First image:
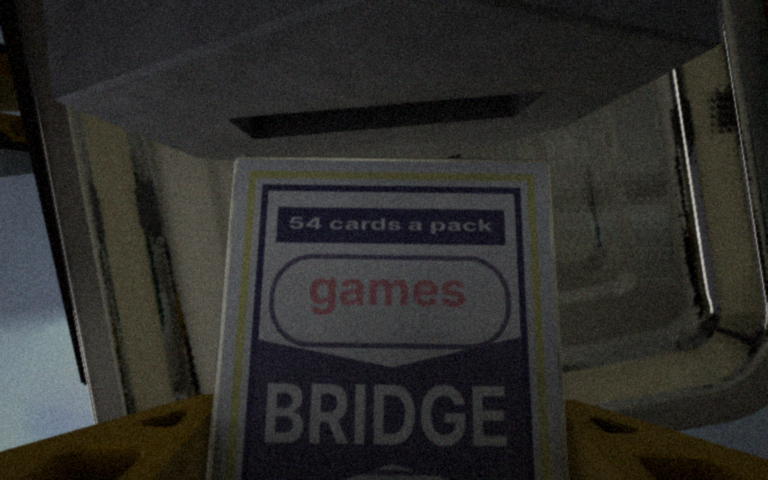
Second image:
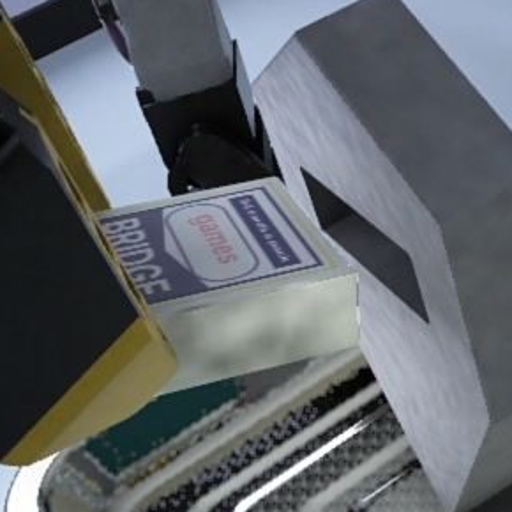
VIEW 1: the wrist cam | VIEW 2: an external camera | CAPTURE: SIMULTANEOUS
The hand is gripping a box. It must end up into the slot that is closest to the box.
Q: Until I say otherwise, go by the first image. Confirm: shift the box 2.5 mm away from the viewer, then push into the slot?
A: No. Swing the box's rear end 5° to the right and 15° away from the viewer, pivoting on its leading end. Then make that move, and slide it straight in.
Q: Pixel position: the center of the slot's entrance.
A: (386, 117)
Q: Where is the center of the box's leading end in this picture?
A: (390, 174)
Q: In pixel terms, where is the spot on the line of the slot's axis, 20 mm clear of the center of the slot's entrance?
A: (395, 219)
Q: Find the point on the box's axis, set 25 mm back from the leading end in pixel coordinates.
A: (389, 305)
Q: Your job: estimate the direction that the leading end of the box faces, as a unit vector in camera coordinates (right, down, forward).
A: [0.01, -0.97, 0.23]
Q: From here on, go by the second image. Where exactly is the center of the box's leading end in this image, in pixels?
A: (316, 253)
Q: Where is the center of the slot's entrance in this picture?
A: (360, 240)
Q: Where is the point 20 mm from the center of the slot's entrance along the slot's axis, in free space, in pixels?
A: (289, 279)
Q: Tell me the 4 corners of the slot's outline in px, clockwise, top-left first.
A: (298, 164), (410, 254), (430, 326), (321, 228)
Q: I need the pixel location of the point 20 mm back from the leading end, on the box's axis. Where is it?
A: (236, 271)
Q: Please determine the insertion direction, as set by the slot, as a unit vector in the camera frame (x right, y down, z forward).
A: [0.86, -0.47, 0.21]
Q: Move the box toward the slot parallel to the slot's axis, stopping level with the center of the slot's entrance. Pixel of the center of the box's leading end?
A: (357, 231)
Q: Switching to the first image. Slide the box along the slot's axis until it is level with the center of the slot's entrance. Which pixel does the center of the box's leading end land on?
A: (385, 114)
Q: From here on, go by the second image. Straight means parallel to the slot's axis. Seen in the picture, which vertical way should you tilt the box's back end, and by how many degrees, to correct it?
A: Down, 15°
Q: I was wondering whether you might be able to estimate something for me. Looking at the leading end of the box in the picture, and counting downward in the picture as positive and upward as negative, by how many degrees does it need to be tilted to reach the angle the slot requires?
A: -15°
